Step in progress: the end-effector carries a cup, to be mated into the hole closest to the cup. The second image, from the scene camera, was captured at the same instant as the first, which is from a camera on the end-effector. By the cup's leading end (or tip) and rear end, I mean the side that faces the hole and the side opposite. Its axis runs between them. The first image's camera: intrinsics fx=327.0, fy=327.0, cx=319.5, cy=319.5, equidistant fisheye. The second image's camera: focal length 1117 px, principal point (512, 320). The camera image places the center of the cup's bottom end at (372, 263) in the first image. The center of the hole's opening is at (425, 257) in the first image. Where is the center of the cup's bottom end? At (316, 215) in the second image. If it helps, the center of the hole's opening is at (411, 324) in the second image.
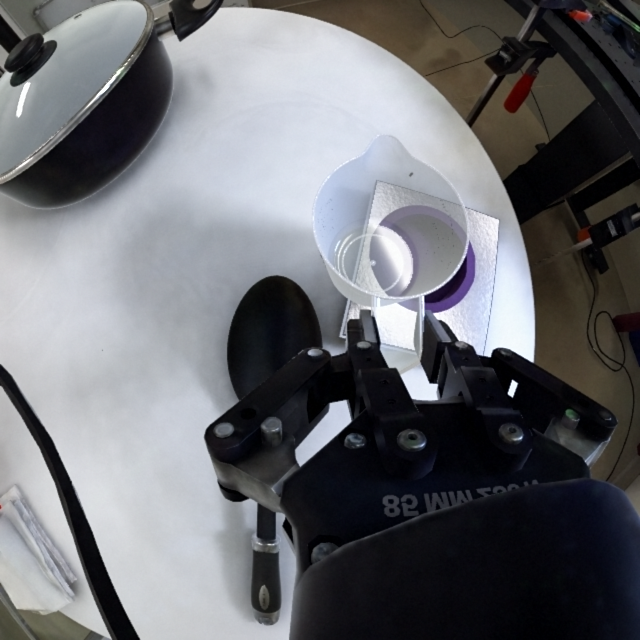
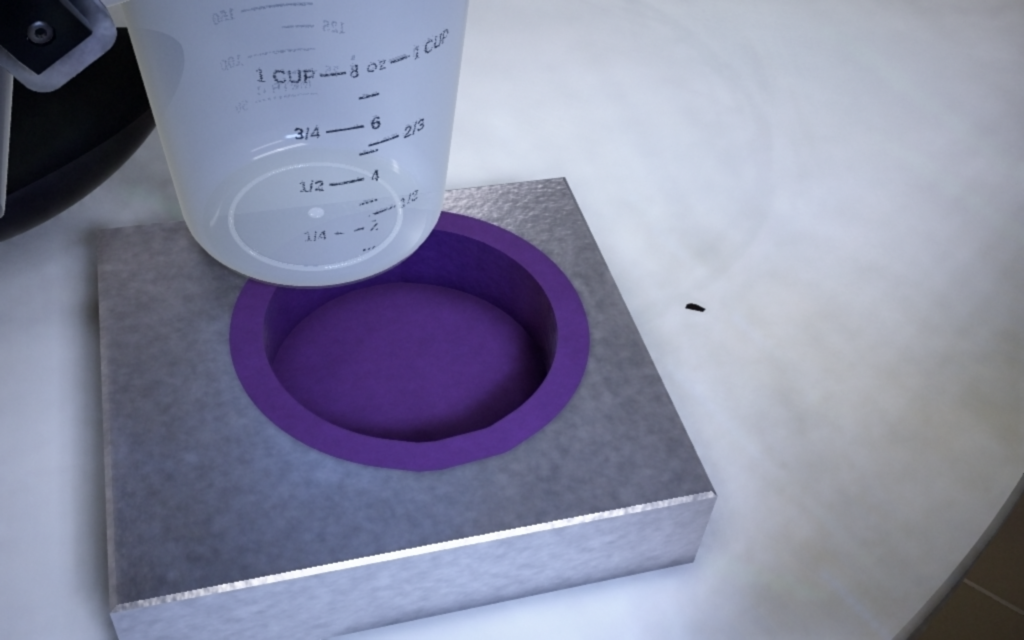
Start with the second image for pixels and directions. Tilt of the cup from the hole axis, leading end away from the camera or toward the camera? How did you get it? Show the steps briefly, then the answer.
If it were straight, the cup would be seen about 49° from end-on
It's seen about 52° from end-on
Its rear end leans 52 - 49 = 3° away from the camera, so its leading end points toward the camera
Final answer: Toward

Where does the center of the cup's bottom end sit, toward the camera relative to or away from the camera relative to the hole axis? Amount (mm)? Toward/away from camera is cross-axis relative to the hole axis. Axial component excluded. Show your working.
The second image: leading end at (316, 215), hole at (411, 324)
The first image: leading end at (372, 263), hole at (425, 257)
Let g be the gap along the axis, d the offset away from the second image's camera, and s the offset to the right in the second image
s ≈ -24.0 mm
In the second image it looks 28.8 mm out along the axis: 0.69 g + 0.72 d + 0.04 s = 28.8
In the first image it looks -21.9 mm across the axis (down is positive): -0.89 d - 0.47 s = -21.9
Solving: g = 4.2 mm, d = 37.3 mm
Final answer: 37.3 mm away

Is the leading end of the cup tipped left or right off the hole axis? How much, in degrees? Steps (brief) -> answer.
Leading end at (316, 215)
50 mm back along its center line: (303, 50)
If it were straight, that would be at (307, 55)
The difference has a component of 3.6 px left
At about 4.26 px/mm, that's 3.6 / 4.26 = 0.8 mm
Its rear end leans asin(0.8 / 50) = 1° that way, so its leading end points right
Final answer: 1 deg right

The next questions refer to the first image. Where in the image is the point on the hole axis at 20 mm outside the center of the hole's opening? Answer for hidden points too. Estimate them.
(434, 249)

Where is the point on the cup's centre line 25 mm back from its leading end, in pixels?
(377, 253)

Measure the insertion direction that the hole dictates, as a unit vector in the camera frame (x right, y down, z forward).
[-0.02, 0.09, 1.00]

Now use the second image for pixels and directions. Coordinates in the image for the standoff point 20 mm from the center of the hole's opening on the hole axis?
(412, 266)

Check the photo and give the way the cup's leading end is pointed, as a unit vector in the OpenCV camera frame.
[-0.06, 0.73, 0.69]

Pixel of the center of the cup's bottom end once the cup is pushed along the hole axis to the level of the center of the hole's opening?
(317, 227)

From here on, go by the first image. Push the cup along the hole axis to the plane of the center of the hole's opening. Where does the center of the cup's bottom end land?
(371, 264)

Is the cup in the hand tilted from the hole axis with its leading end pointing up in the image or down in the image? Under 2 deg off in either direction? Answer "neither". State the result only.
neither
